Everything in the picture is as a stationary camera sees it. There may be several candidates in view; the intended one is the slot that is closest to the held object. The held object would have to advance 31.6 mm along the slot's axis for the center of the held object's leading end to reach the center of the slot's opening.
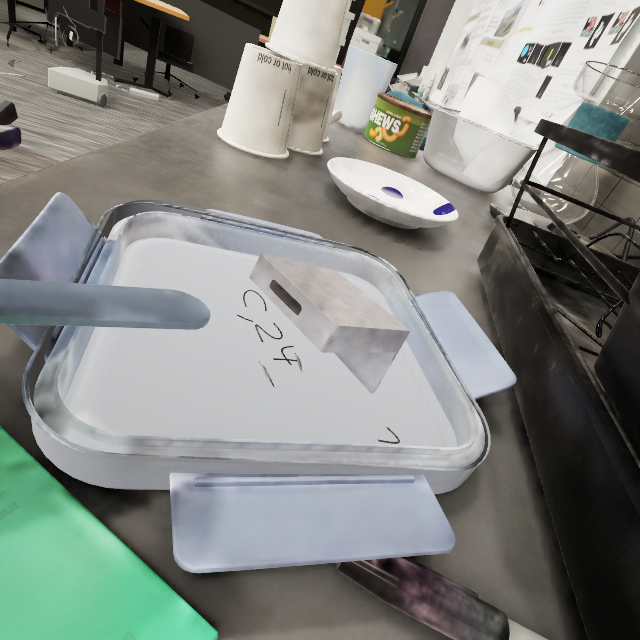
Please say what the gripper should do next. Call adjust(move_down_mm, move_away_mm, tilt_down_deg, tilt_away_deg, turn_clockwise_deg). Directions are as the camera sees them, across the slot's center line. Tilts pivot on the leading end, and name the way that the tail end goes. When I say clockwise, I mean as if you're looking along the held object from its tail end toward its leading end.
adjust(-7.1, 0.3, -4, -6, 2)
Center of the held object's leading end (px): [206, 309]
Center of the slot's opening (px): [285, 296]
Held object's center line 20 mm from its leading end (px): [137, 308]
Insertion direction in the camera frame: [0.66, 0.06, 0.75]
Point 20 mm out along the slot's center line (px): [240, 290]
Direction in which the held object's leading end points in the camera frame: [0.73, 0.00, 0.68]
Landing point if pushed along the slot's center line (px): [283, 316]
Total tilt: 7°
